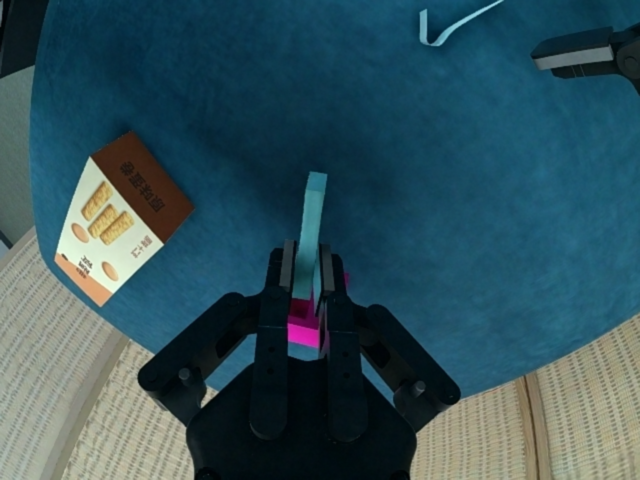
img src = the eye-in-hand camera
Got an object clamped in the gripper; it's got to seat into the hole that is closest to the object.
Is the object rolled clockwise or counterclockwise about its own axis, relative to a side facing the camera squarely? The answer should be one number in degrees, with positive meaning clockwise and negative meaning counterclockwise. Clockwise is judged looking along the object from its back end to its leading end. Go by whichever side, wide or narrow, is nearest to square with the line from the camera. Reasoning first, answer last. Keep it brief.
Across its leading end, its midline runs from [286, 284] to [311, 288]
Square to the camera, that would run from [286, 285] to [311, 288]
So it's rolled about 2° clockwise
Final answer: +2

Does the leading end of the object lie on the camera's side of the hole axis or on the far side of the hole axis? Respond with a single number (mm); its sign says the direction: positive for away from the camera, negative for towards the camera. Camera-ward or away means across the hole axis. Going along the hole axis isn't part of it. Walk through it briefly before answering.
Leading end at [298, 286], hole at [297, 306]
Gap along the axis ≈ 32.4 mm
Pushed straight in, it lands at [295, 315]
Its miss has a component of 9.6 px towards the camera
Scale that way ≈ 1.1 px/mm
Offset = 9.6 / 1.1 = 8.7 mm
Final answer: -8.7
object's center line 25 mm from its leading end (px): [302, 258]
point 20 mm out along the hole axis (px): [299, 288]
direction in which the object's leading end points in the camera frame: [-0.14, 0.76, 0.63]
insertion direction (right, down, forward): [-0.13, 0.76, 0.64]
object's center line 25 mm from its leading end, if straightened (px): [302, 259]
